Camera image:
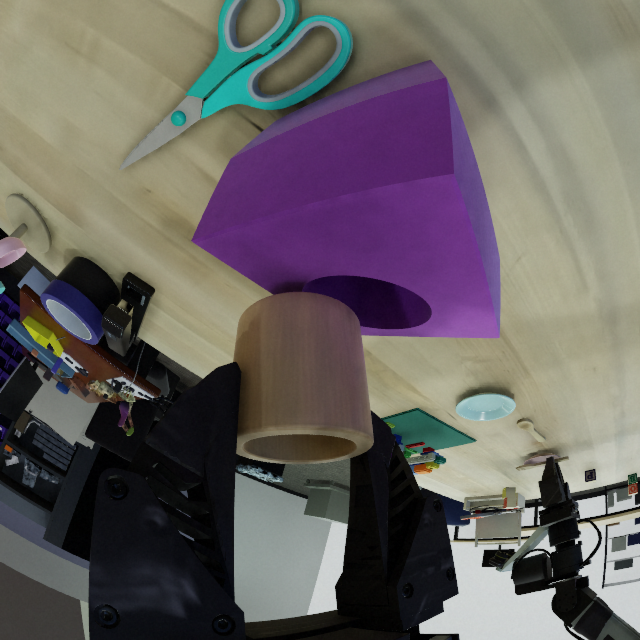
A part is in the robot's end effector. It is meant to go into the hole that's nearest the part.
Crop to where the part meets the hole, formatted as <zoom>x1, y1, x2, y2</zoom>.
<zoom>170, 190, 520, 540</zoom>
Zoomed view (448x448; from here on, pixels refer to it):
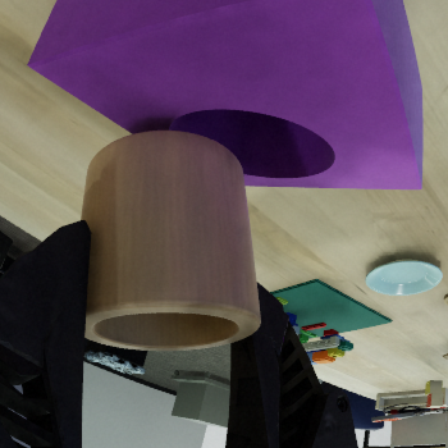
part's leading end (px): (165, 181)
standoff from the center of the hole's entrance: 16 mm
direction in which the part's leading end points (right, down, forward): [-0.04, -0.80, 0.60]
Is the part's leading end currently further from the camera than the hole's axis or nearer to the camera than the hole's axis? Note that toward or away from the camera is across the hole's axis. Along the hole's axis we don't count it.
further
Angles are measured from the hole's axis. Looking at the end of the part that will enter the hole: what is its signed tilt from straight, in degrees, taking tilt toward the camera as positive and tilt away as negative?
-20°
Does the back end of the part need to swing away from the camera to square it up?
Yes
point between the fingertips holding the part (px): (163, 250)
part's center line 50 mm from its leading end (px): (165, 311)
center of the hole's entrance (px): (250, 149)
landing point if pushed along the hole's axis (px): (174, 142)
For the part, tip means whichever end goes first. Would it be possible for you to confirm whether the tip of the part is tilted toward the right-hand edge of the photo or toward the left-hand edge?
It is tilted toward the left-hand edge.
